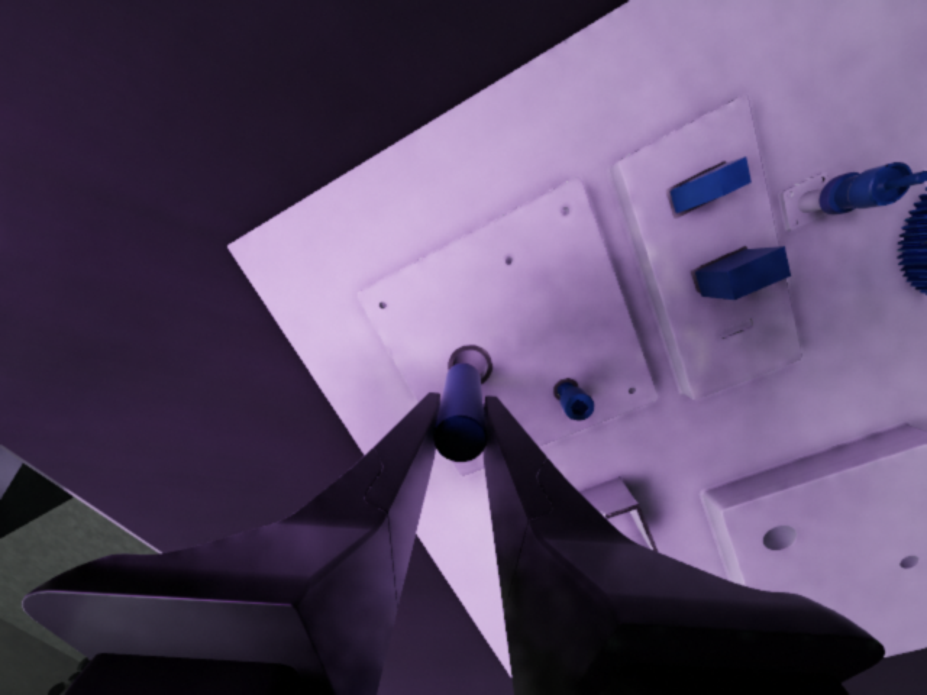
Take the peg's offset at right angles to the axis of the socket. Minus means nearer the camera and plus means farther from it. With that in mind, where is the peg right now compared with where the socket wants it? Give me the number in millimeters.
+4 mm
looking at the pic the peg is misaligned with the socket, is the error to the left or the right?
to the left
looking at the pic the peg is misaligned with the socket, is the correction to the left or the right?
to the right
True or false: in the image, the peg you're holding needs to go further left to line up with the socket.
False
